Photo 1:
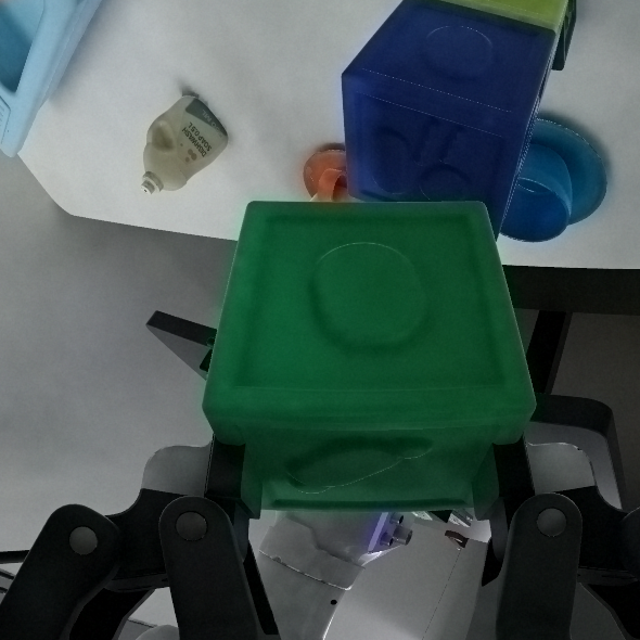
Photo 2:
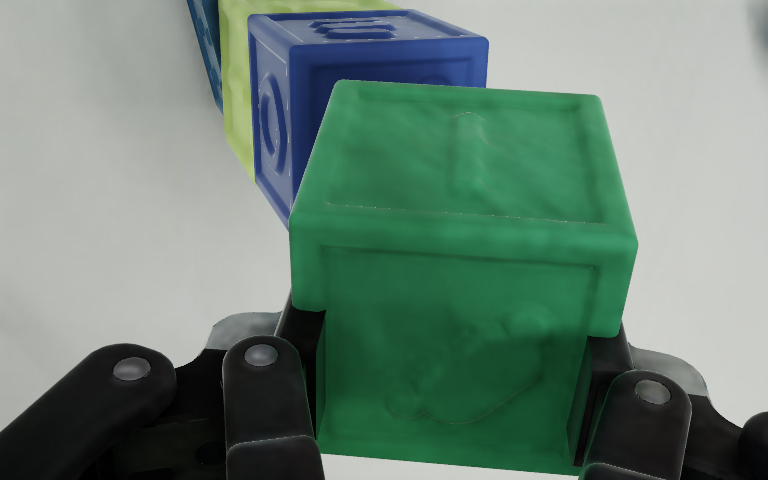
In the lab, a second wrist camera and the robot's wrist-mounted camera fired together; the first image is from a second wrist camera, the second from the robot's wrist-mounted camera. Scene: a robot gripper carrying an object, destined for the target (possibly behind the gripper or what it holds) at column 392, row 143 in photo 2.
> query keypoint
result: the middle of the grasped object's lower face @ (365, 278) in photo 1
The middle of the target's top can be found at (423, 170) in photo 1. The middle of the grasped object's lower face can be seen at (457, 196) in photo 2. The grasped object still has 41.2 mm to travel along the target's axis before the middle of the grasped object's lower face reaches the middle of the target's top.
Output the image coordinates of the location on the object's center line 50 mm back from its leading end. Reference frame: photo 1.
(368, 461)
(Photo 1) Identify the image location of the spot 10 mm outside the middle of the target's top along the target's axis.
(411, 193)
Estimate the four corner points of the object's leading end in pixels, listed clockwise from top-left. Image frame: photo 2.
(335, 75), (602, 92), (564, 301), (336, 284)
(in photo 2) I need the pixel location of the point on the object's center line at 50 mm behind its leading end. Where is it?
(451, 346)
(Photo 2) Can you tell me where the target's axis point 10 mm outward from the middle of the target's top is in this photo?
(406, 154)
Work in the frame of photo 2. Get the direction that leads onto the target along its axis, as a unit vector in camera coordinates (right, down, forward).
[-0.34, -0.38, 0.86]
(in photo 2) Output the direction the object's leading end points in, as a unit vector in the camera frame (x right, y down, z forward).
[0.09, -0.56, 0.82]
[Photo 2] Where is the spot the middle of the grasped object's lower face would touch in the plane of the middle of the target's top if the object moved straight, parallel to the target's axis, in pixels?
(393, 143)
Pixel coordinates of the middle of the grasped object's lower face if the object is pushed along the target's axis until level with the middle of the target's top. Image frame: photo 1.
(422, 170)
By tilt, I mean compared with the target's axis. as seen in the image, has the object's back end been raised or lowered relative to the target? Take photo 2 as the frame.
it's been lowered.
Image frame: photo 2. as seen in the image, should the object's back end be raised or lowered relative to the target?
it should be raised.
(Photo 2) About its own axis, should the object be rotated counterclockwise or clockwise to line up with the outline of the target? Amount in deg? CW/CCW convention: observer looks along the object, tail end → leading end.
clockwise, 1 deg
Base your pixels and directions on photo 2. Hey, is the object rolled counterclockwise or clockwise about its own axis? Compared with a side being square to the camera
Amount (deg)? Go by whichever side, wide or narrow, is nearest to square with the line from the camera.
clockwise, 2 deg
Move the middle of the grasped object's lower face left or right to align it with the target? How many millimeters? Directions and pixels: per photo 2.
left, 0.2 mm
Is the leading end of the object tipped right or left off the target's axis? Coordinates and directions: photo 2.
right
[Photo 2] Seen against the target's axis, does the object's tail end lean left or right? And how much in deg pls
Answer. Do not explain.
left, 25 deg
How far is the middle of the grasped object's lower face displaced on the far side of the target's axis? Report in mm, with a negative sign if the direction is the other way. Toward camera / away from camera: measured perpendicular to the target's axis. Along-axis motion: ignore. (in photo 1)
0.1
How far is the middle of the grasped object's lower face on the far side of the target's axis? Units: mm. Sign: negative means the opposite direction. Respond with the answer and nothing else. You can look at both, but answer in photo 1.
0.1
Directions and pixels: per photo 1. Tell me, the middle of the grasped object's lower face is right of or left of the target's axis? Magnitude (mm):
left, 0.2 mm
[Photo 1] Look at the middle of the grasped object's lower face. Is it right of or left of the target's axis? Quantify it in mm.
left, 0.2 mm
